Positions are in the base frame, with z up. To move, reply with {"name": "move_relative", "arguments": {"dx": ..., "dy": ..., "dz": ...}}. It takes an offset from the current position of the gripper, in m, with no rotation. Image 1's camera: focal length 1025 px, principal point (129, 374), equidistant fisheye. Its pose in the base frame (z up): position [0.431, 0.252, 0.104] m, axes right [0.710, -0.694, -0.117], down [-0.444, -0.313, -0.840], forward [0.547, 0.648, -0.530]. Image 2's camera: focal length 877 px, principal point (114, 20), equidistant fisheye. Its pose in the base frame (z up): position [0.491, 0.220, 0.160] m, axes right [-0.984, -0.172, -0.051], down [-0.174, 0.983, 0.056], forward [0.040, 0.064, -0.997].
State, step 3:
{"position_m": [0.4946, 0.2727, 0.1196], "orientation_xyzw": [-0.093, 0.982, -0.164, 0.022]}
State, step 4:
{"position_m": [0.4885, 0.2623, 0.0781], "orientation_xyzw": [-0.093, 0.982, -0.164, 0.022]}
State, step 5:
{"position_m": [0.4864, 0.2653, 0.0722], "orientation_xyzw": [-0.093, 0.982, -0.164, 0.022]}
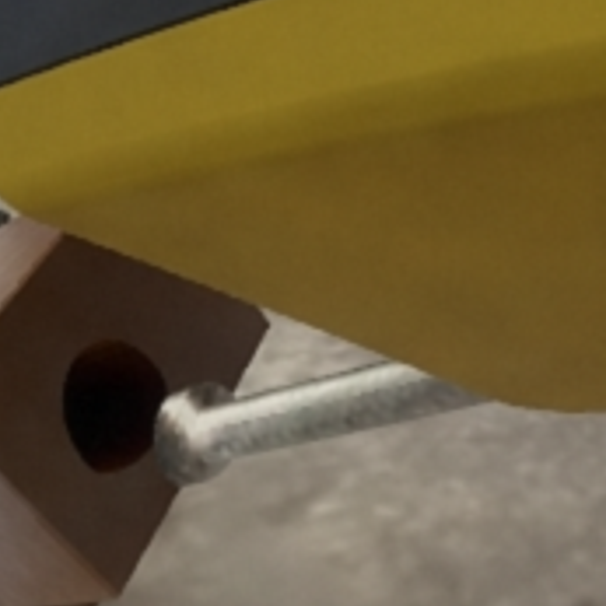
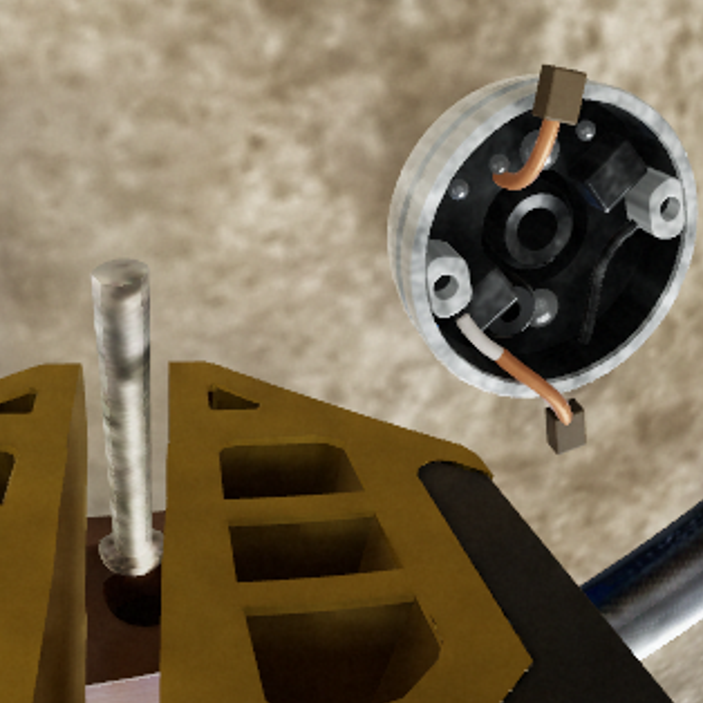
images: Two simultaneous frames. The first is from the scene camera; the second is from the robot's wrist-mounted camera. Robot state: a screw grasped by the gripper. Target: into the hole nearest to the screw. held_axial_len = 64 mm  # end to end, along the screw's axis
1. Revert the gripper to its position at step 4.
{"name": "move_relative", "arguments": {"dx": 0.0021, "dy": -0.0030, "dz": 0.0059}}
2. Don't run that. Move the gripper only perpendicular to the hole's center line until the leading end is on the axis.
{"name": "move_relative", "arguments": {"dx": -0.0024, "dy": 0.0022, "dz": 0.0046}}
